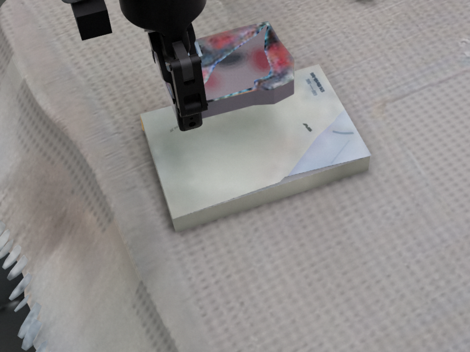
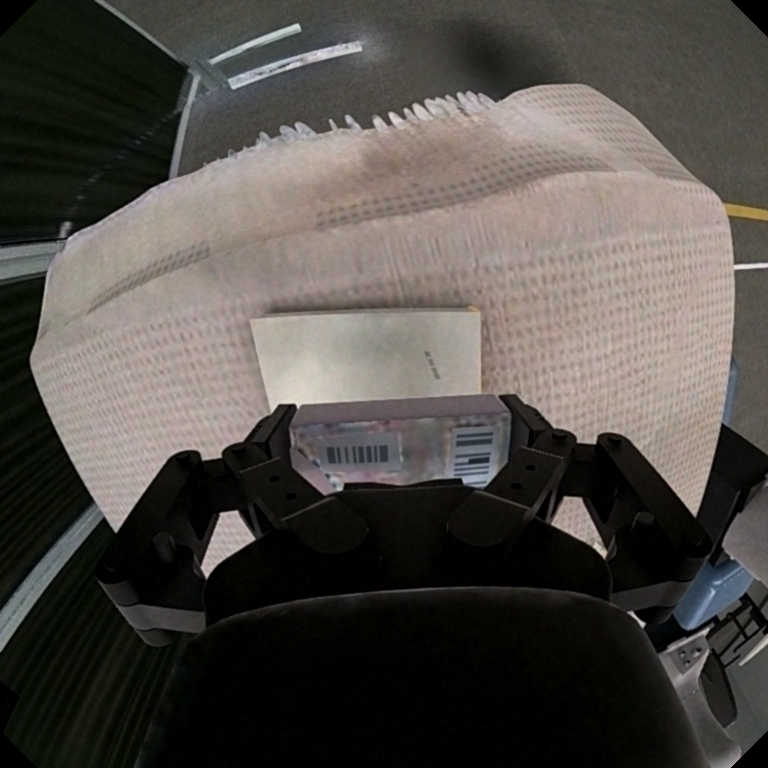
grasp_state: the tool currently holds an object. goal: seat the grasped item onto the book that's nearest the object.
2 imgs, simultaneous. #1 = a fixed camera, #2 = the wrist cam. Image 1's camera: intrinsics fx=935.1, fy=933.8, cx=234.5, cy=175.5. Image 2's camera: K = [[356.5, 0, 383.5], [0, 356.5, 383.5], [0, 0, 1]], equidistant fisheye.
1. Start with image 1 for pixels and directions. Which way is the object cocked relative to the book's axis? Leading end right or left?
right
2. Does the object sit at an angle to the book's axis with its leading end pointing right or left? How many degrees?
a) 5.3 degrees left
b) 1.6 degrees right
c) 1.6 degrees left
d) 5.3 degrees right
b
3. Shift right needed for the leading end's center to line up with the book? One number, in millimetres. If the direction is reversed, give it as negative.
18.4
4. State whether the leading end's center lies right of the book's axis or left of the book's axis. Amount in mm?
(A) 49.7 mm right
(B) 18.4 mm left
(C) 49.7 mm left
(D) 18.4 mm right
B
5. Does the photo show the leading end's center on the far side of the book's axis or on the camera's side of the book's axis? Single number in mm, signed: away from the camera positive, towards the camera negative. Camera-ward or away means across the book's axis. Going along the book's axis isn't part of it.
6.0
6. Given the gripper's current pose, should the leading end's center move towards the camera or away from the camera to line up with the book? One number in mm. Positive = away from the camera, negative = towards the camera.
-6.0
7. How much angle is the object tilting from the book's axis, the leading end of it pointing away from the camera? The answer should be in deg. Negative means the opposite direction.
-0.7
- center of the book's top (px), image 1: (250, 136)
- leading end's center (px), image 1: (229, 81)
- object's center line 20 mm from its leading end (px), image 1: (227, 66)
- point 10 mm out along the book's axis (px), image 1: (250, 129)
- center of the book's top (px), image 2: (378, 459)
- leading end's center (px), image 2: (396, 512)
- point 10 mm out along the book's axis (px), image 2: (377, 467)
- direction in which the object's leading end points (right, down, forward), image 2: [-0.02, -0.33, 0.94]
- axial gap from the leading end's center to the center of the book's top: 75.0 mm
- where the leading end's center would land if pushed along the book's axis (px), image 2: (392, 438)
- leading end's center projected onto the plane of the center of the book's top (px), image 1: (232, 132)
